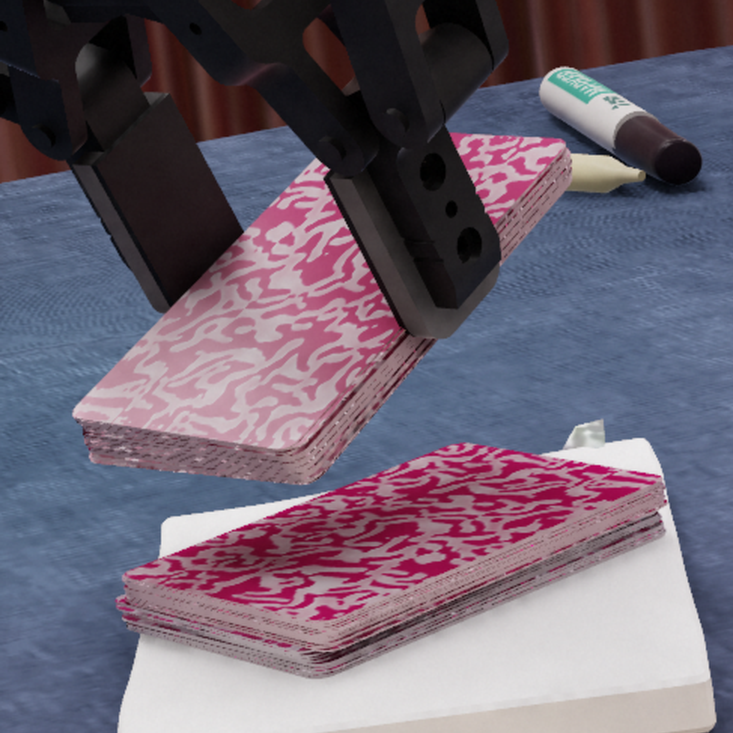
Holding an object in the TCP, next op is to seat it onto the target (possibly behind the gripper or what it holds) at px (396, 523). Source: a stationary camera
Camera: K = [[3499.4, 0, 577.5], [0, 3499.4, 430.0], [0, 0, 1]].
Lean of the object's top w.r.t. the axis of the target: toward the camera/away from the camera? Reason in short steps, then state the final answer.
If it were straight, the object would be seen about 77° from end-on
It's seen about 60° from end-on
Its top leans 77 - 60 = 17° toward the camera, so its leading end points away from the camera
Answer: Toward

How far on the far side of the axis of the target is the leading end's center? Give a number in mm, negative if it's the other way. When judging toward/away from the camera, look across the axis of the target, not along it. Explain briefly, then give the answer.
Leading end at (335, 320), target at (396, 523)
Gap along the axis ≈ 38.1 mm
Pushed straight on, it lands at (362, 518)
Its miss has a component of 9.2 px away from the camera
Scale that way ≈ 1.53 px/mm
Offset = 9.2 / 1.53 = 6.0 mm
Answer: 6.0

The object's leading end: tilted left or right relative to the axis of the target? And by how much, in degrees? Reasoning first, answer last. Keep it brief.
Leading end at (335, 320)
10 mm back along its center line: (313, 277)
If it were straight, that would be at (327, 266)
The difference has a component of 16.1 px left
At about 5.52 px/mm, that's 16.1 / 5.52 = 2.9 mm
Its top leans asin(2.9 / 10) = 17° that way, so its leading end points right
Answer: Right, 17°

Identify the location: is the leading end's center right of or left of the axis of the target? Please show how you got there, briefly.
Leading end at (335, 320), target at (396, 523)
Gap along the axis ≈ 38.1 mm
Pushed straight on, it lands at (362, 518)
Its miss has a component of 33.8 px left
Scale that way ≈ 5.42 px/mm
Offset = 33.8 / 5.42 = 6.2 mm
Answer: Left

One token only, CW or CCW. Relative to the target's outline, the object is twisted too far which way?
CCW

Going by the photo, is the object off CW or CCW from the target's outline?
It's off 6° CCW.
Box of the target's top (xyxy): [112, 441, 673, 618]
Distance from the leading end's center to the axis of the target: 8.6 mm
